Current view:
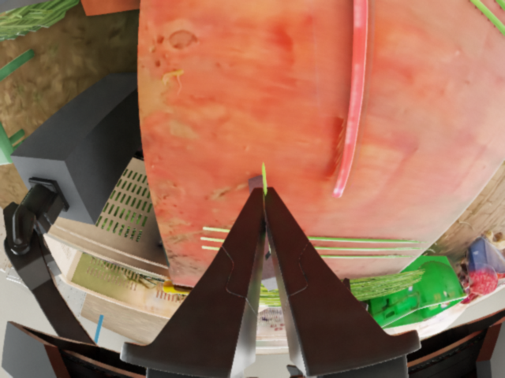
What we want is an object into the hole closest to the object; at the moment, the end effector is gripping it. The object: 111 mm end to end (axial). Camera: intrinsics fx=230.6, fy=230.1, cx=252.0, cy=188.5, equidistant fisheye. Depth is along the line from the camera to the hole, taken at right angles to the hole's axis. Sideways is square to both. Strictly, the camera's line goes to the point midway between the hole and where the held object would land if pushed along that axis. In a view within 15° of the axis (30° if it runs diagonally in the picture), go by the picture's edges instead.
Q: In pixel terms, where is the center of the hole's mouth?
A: (267, 255)
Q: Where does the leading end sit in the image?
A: (270, 252)
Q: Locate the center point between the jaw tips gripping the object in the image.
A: (264, 191)
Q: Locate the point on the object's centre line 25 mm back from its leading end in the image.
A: (269, 242)
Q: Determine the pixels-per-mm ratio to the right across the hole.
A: 1.3
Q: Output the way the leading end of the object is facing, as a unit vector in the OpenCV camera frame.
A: [0.09, 0.51, 0.85]
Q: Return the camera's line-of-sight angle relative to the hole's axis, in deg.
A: 33
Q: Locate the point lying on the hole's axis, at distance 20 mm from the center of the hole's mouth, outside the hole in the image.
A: (259, 242)
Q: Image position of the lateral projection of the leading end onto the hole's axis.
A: (266, 253)
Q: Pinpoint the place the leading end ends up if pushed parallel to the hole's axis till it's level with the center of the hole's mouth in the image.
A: (271, 254)
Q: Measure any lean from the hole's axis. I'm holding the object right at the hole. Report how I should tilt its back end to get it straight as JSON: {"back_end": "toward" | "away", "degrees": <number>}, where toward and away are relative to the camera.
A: {"back_end": "away", "degrees": 20}
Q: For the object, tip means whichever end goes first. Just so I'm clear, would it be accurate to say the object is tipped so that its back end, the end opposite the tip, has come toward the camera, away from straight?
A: Yes
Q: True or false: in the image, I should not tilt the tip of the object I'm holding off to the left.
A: True
